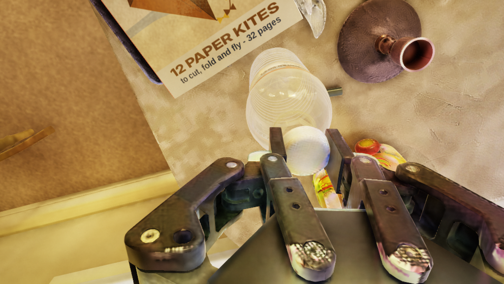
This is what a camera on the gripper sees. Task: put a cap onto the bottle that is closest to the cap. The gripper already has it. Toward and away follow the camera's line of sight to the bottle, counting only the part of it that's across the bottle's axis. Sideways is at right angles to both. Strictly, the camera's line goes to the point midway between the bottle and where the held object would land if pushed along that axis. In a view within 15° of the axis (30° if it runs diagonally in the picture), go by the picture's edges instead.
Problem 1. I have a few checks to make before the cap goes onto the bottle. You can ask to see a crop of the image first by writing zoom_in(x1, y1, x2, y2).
zoom_in(250, 80, 350, 180)
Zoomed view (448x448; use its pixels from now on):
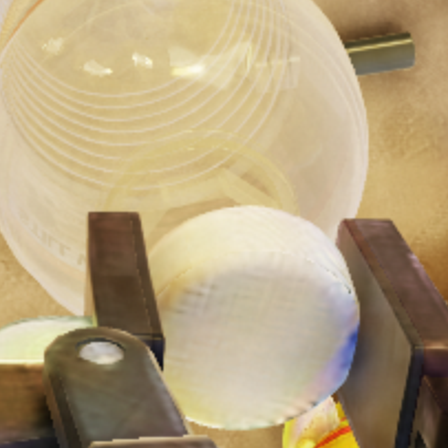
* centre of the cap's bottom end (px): (238, 299)
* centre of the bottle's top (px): (208, 266)
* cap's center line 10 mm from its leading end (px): (248, 345)
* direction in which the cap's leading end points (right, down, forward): [0.01, -0.56, 0.83]
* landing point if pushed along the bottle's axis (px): (228, 272)

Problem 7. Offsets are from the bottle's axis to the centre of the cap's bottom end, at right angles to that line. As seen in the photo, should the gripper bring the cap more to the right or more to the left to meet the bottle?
It should bring it more to the left.

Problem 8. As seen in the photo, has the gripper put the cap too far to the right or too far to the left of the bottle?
It has put it too far to the right.

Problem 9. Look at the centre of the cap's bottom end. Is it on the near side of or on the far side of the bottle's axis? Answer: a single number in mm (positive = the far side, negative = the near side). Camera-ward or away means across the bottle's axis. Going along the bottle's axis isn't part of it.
1.9

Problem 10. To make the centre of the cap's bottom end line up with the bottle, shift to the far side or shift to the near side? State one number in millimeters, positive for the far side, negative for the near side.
-1.9

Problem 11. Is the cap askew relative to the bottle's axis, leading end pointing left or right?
right

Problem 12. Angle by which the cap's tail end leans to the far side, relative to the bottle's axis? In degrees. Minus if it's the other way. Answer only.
7
